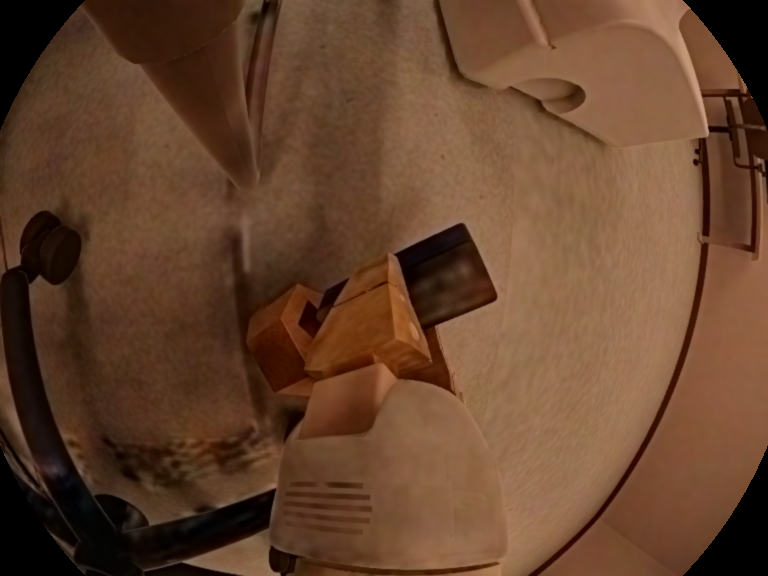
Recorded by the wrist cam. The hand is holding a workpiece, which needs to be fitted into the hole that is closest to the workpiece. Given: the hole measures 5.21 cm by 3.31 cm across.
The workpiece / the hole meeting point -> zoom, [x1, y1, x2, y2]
[160, 140, 480, 460]
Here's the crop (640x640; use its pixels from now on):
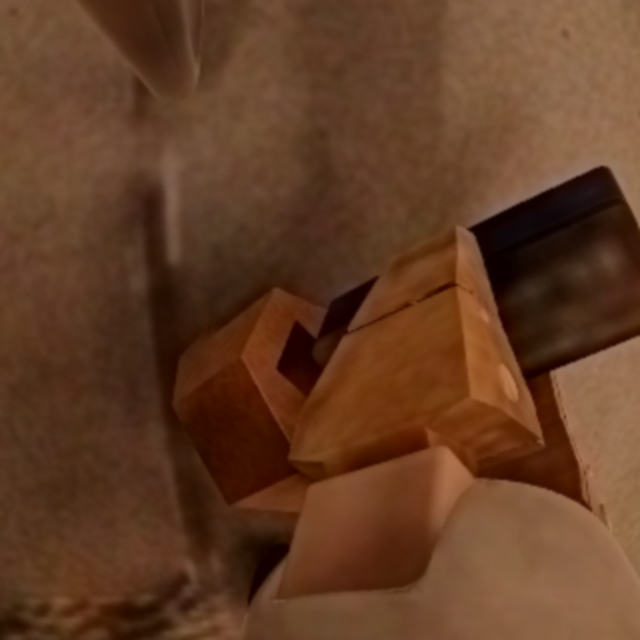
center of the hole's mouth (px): (329, 383)
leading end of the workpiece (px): (355, 369)
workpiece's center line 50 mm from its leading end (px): (462, 322)
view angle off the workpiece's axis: 58.7°
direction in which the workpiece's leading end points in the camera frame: [-0.85, 0.40, 0.34]
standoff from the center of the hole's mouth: 16.6 mm
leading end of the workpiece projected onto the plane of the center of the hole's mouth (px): (326, 386)
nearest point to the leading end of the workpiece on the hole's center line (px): (358, 366)
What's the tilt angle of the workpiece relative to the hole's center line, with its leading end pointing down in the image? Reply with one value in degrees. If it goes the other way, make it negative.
-6.2
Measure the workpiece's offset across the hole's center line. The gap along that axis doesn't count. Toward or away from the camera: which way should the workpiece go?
Away from the camera
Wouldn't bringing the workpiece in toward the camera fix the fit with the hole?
No
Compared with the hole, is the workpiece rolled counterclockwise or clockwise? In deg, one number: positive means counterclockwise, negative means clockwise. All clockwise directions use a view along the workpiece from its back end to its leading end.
0.6
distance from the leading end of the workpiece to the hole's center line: 3.7 mm
